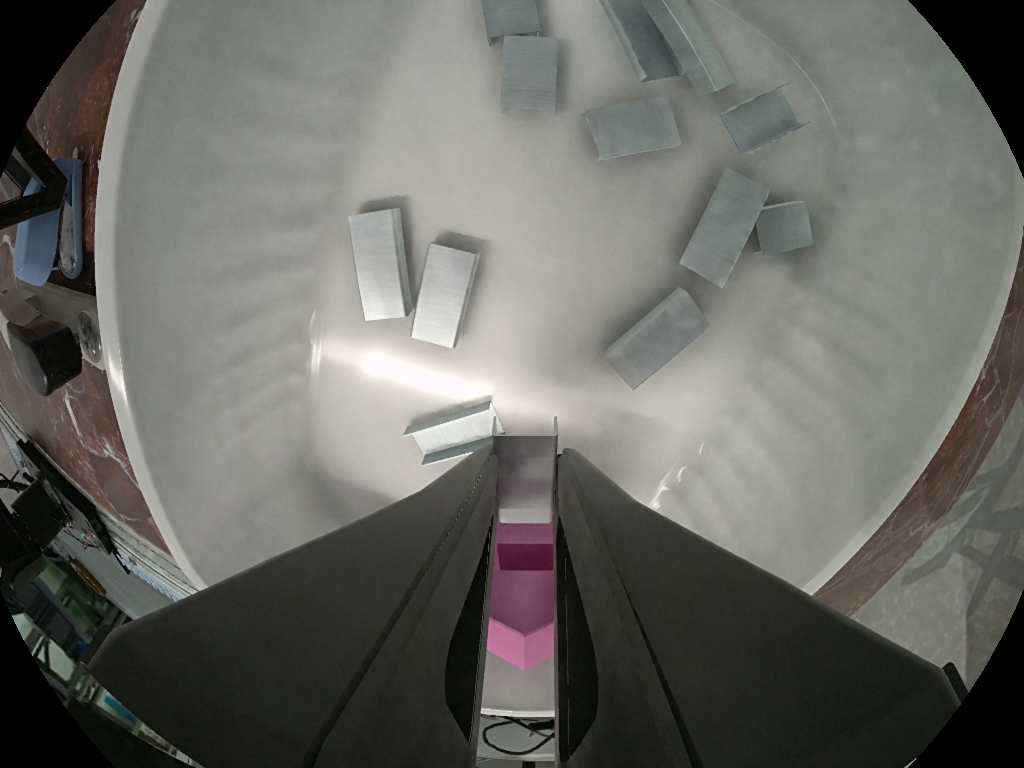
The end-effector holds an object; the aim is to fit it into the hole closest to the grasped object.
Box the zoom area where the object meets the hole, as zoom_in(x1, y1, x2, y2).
zoom_in(390, 400, 670, 680)
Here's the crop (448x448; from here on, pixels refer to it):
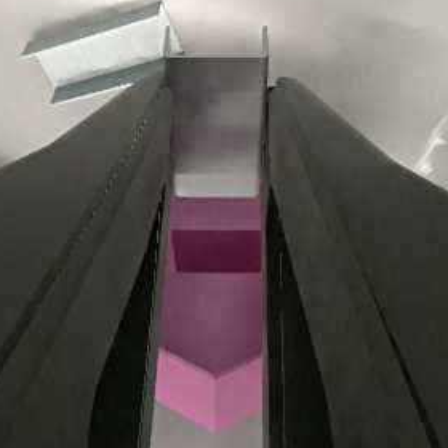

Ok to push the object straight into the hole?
No. Swing the object's tail end 7 deg further from the camera, pivoting on its leading end. Move the object 2.2 mm nearer to the camera. Then push it straight in.

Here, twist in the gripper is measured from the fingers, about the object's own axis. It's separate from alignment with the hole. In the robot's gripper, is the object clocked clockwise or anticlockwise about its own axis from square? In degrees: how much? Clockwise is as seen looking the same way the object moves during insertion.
anticlockwise, 1 deg

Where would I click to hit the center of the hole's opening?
(217, 250)

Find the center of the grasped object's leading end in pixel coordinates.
(217, 181)

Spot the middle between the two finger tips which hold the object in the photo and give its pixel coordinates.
(216, 118)

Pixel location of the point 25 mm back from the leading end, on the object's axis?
(216, 64)

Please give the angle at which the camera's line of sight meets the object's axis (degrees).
37 deg

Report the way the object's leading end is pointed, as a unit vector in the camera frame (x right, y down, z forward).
[0.03, 0.83, 0.55]

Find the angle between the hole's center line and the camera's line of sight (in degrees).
37 deg

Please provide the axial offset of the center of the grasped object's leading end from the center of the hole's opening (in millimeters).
15.4 mm

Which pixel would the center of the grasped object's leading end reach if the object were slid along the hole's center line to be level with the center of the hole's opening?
(217, 241)

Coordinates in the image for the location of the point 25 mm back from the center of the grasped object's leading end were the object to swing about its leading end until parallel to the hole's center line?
(215, 50)
